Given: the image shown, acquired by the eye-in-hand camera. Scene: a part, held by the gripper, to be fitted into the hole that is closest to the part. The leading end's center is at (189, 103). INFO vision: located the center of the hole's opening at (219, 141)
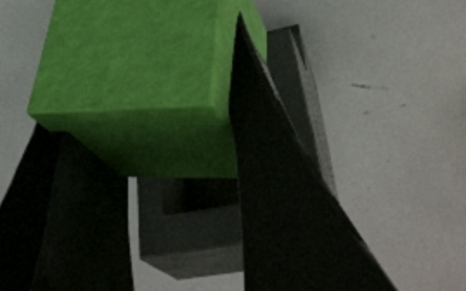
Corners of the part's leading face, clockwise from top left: (130, 43), (267, 31), (265, 179), (107, 178)
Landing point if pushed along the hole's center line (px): (233, 158)
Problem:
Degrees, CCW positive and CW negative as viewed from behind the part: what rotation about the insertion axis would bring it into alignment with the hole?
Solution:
10.2°
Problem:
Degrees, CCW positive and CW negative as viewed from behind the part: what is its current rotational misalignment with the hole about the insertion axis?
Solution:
-10.2°
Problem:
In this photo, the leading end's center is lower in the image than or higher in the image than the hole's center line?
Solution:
Lower
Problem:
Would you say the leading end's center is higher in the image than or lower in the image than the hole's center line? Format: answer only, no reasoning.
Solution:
Lower
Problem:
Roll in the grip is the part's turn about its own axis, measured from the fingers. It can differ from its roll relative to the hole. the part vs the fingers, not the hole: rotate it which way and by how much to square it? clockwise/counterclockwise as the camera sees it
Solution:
counterclockwise, 9.7°
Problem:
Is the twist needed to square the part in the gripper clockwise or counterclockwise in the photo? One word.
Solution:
counterclockwise
